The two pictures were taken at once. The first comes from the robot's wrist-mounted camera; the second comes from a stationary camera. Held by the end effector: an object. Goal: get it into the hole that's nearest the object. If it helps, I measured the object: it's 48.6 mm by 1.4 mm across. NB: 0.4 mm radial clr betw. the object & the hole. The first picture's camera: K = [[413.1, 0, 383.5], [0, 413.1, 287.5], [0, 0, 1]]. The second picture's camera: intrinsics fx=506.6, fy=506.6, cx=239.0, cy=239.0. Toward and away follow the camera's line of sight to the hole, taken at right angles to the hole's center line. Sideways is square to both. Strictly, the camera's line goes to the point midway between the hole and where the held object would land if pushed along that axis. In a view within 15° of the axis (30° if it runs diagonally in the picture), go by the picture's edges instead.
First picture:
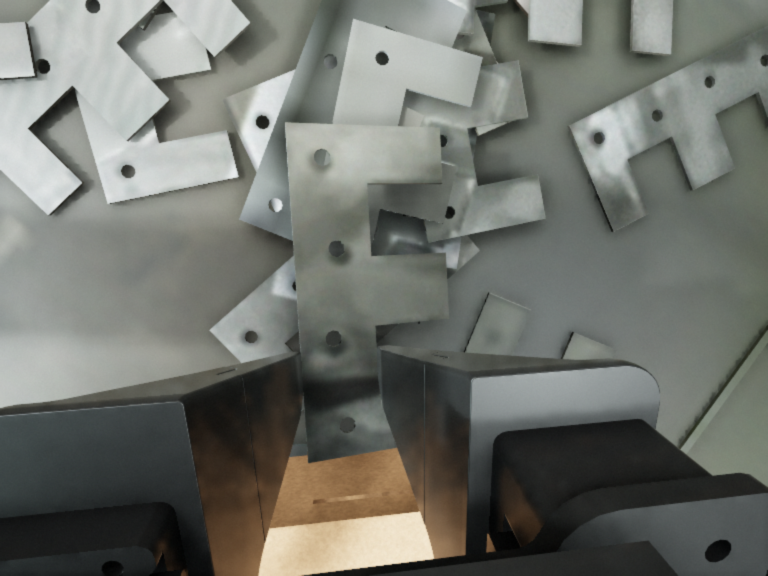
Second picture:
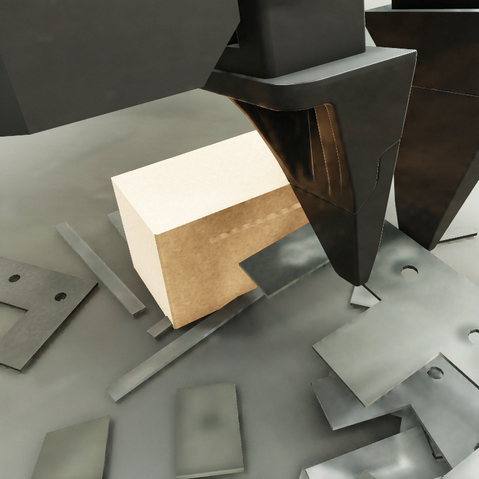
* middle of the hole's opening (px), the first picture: (386, 493)
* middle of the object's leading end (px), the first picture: (384, 448)
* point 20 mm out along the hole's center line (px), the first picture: (384, 437)
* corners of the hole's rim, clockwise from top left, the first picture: (313, 499), (457, 484), (458, 488), (313, 503)
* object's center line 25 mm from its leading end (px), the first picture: (380, 372)
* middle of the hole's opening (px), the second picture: (267, 217)
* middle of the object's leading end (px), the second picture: (298, 229)
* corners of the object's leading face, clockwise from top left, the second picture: (238, 263), (353, 196), (353, 199), (239, 266)
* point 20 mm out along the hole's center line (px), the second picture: (298, 245)
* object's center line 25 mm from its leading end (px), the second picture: (345, 272)
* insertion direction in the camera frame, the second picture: [-0.50, -0.51, 0.70]
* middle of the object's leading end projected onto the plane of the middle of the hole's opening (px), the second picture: (268, 204)
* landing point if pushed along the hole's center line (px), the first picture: (387, 504)
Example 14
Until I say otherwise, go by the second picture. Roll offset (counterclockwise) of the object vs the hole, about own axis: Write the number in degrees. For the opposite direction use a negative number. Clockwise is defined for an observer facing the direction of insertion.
9
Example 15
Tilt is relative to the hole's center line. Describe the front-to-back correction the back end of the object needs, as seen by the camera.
Leaning toward the camera
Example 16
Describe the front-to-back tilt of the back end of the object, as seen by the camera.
Leaning away from the camera
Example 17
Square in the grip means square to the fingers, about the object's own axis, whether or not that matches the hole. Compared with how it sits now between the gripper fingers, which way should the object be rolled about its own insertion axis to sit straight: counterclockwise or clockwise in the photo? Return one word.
clockwise
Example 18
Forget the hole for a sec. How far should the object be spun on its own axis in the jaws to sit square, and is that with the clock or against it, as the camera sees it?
9 degrees with the clock
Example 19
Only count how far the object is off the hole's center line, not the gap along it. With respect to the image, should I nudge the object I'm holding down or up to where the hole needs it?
down
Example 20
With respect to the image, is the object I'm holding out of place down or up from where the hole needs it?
up
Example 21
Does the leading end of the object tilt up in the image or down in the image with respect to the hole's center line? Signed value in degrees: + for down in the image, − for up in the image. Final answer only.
-1
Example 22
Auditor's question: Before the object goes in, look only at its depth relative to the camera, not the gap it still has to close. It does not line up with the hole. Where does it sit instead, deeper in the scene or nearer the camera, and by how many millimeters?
Nearer the camera, 4.4 mm
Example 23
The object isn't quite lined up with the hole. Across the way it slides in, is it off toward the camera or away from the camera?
toward
